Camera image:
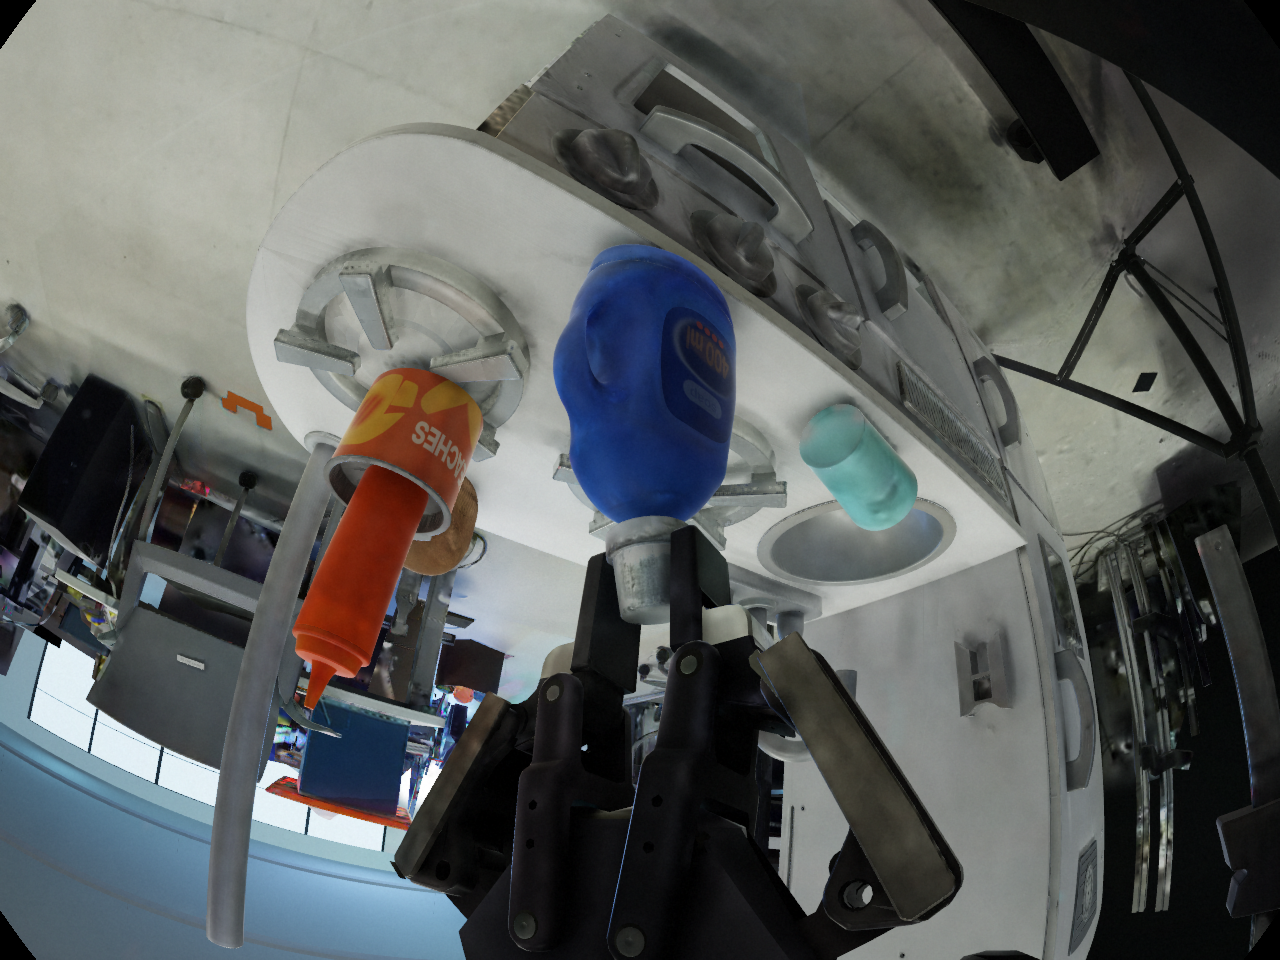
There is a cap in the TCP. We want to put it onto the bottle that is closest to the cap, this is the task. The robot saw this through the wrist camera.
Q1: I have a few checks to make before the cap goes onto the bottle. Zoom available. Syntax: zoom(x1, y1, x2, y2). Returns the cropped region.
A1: zoom(550, 450, 770, 670)
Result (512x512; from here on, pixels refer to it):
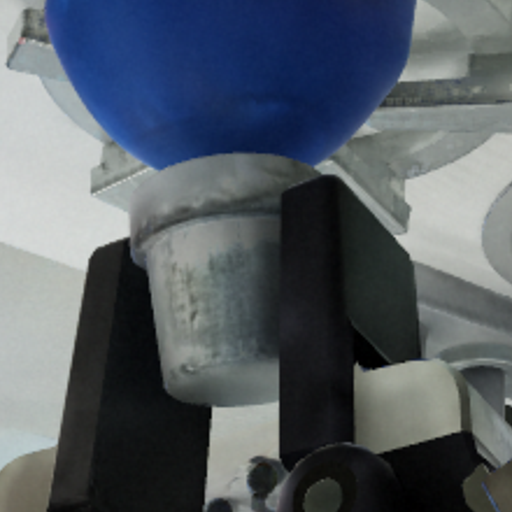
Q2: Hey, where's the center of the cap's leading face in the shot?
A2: [229, 199]
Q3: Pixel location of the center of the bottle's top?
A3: [198, 160]
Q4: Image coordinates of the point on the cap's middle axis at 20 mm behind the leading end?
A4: [242, 350]
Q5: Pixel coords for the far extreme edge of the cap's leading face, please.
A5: [224, 241]
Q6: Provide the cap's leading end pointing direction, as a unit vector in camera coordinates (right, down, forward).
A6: [-0.07, -0.85, 0.53]
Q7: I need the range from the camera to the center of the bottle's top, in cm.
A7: 16.1 cm
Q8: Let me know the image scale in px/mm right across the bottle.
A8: 7.7
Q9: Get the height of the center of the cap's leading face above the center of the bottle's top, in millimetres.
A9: 7.0 mm
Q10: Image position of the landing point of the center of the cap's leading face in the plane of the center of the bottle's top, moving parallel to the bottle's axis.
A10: [234, 150]
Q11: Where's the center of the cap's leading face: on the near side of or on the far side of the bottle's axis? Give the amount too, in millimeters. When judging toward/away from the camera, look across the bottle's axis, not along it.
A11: near side, 3.8 mm
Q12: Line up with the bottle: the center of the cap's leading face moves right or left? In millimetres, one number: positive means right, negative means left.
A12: -4.4
